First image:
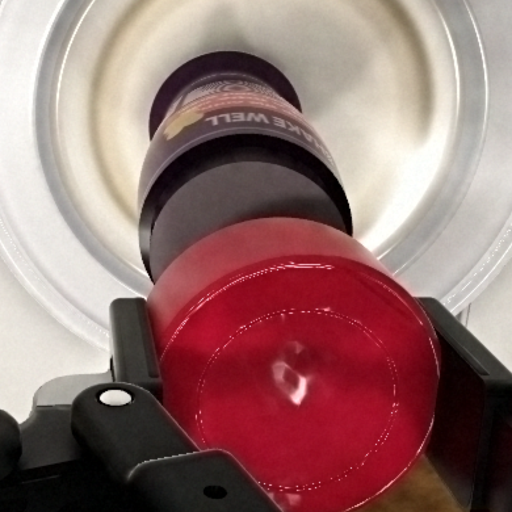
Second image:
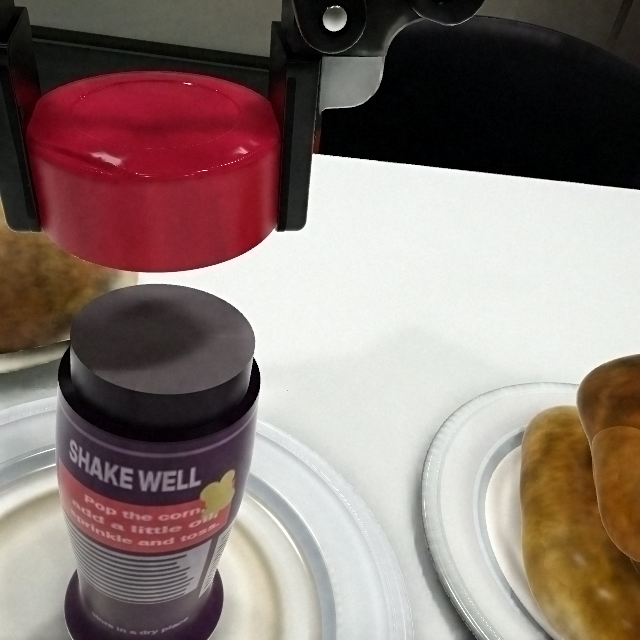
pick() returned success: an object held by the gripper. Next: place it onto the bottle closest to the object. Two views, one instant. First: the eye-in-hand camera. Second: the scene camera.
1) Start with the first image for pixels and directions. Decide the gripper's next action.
Tilt the object's rear end 7° left, pivoting on its leading end. Move the object 1 mm left and 5 mm to the near side. Then guide it straight on.
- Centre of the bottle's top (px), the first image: [248, 256]
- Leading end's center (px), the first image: [270, 345]
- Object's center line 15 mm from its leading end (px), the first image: [288, 384]
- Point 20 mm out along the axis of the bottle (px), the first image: [255, 297]
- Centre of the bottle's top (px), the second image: [165, 333]
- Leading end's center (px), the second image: [163, 206]
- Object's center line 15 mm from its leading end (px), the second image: [158, 140]
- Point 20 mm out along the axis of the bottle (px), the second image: [170, 259]
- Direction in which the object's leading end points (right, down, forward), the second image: [-0.08, 0.77, 0.63]
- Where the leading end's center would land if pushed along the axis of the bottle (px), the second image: [156, 321]
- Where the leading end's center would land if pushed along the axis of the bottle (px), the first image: [256, 276]

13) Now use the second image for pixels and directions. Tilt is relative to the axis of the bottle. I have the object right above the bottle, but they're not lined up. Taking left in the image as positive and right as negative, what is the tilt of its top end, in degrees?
6°

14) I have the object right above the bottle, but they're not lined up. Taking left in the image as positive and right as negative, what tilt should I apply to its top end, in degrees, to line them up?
-6°

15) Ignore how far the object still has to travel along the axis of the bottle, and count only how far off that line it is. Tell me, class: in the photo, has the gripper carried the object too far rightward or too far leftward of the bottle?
It has carried it too far leftward.
